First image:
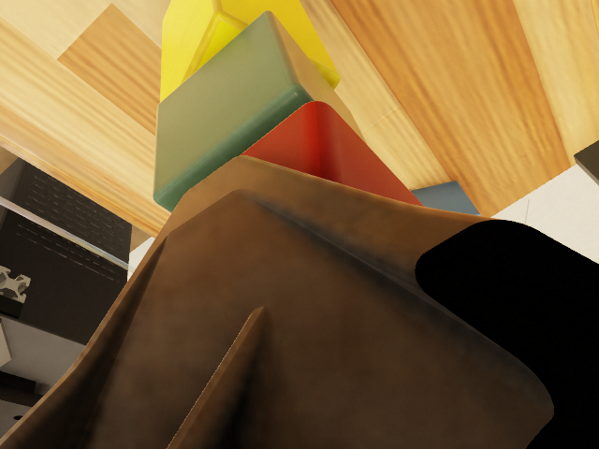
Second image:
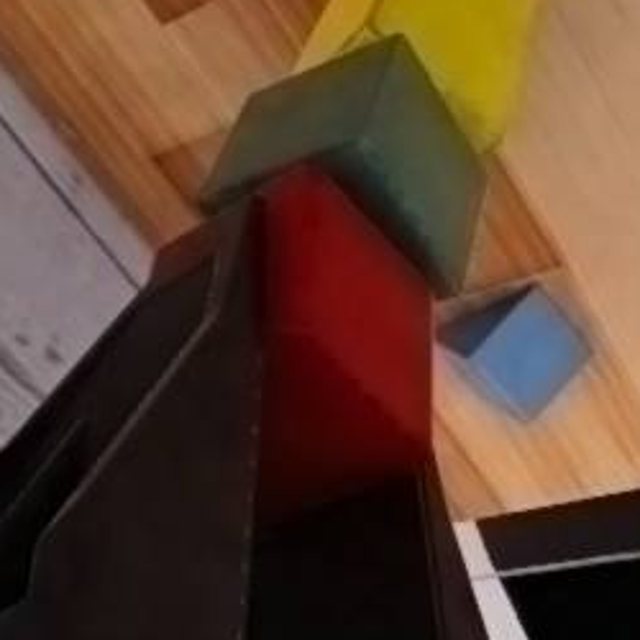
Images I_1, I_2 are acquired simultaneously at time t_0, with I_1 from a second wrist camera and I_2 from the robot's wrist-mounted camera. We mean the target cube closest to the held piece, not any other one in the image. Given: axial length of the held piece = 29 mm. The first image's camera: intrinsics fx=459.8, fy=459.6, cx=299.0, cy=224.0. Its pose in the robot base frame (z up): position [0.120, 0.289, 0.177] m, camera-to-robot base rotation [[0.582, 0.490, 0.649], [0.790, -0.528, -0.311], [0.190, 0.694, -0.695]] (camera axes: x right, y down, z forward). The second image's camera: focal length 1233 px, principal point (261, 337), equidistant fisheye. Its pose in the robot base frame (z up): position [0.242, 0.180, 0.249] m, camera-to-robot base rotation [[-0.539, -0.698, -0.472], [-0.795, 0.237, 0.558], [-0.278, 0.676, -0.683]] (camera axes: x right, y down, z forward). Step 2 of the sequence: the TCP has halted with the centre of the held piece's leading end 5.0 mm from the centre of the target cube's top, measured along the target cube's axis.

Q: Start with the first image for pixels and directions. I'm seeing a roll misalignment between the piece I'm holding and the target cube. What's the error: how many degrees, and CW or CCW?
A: 5° CCW
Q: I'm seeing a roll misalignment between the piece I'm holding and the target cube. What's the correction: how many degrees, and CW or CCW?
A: 5° CW
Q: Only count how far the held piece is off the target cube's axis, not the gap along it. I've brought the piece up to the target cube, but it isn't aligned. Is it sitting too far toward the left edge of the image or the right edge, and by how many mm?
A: The right edge, 3.5 mm
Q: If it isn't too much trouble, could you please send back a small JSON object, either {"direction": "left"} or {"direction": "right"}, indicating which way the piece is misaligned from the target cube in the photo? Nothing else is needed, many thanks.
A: {"direction": "right"}
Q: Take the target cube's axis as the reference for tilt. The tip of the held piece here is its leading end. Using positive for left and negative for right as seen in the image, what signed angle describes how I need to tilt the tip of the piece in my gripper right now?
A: 10°
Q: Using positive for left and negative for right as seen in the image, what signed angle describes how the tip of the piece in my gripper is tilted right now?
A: -10°
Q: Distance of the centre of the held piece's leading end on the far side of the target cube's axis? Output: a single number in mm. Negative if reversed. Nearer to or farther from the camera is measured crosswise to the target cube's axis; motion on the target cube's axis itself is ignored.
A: -0.7
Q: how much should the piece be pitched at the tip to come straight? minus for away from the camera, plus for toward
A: +3°
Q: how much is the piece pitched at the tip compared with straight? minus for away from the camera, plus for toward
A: -3°
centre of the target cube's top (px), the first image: (280, 200)
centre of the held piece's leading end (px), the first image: (306, 212)
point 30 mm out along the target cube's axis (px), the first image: (321, 367)
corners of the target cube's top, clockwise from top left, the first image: (147, 202), (299, 83), (397, 199), (268, 281)
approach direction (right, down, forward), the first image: [-0.19, -0.69, 0.69]
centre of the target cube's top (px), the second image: (326, 249)
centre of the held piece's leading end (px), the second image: (294, 273)
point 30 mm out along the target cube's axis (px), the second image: (267, 402)
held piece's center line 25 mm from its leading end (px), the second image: (277, 412)
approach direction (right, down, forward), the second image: [0.28, -0.68, 0.68]
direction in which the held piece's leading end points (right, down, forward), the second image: [0.10, -0.72, 0.69]
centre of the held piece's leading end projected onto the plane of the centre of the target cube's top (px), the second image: (303, 251)
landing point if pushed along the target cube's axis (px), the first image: (300, 192)
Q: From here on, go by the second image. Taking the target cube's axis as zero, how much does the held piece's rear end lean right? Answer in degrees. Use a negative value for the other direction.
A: 10
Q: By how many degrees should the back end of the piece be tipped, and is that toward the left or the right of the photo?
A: 10°, toward the left.
